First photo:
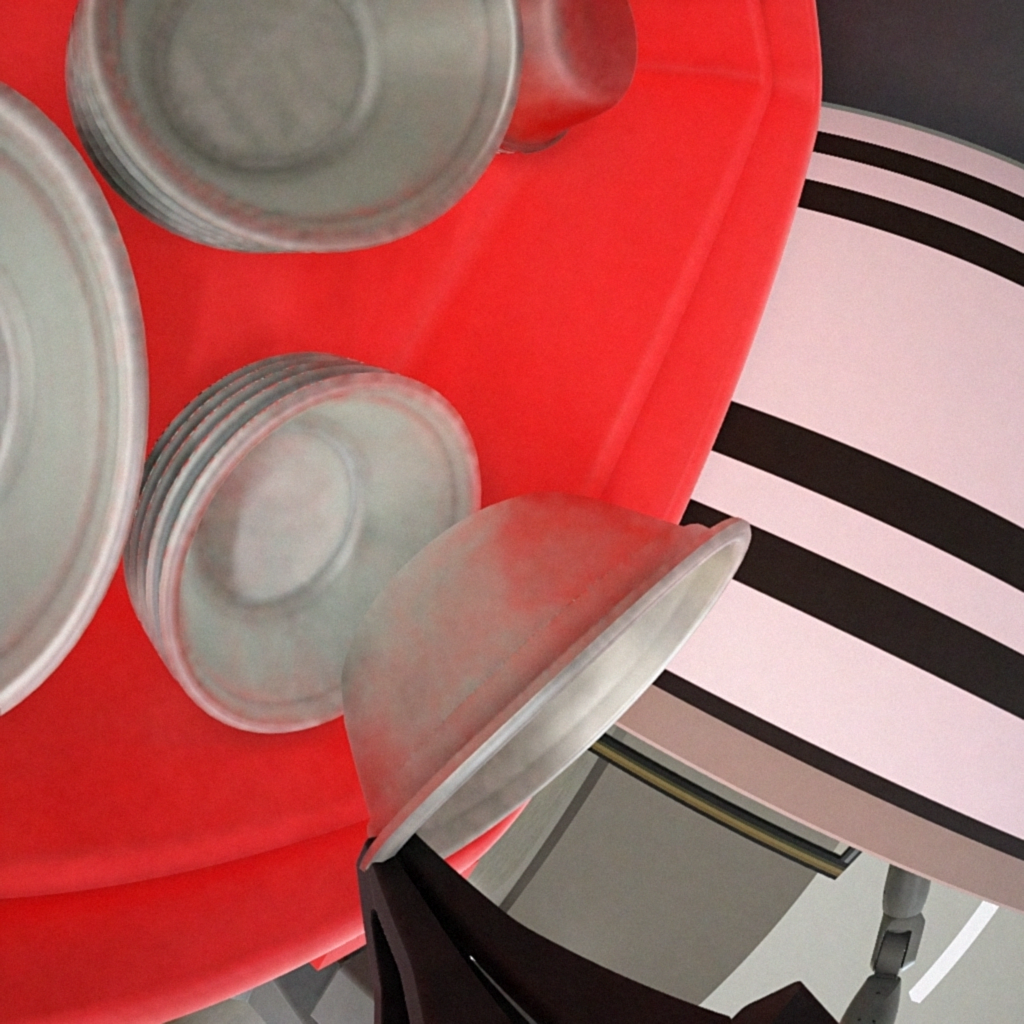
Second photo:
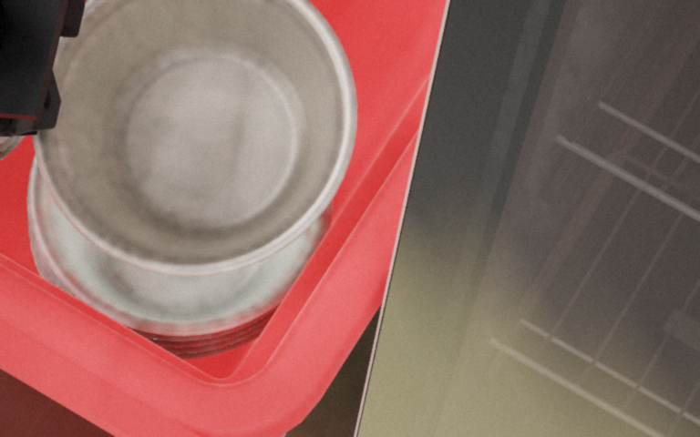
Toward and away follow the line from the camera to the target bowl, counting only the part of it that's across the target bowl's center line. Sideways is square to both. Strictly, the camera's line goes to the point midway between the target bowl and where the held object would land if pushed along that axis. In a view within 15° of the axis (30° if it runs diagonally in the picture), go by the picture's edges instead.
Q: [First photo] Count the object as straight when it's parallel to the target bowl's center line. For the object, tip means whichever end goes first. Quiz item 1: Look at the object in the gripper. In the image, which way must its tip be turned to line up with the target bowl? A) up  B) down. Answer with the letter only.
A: B
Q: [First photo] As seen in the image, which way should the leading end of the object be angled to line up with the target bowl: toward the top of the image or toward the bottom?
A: bottom
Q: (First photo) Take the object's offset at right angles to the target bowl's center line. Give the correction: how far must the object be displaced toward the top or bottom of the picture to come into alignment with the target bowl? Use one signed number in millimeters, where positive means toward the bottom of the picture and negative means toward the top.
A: +13 mm
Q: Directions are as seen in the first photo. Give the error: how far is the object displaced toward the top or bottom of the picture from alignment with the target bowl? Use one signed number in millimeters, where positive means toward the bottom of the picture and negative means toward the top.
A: -13 mm
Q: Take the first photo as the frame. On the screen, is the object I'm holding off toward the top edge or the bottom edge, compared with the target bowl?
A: top
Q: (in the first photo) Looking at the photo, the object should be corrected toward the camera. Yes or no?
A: Yes
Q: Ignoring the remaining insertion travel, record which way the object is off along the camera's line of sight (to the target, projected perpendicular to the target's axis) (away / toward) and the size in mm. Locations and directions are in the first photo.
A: Away, 3 mm
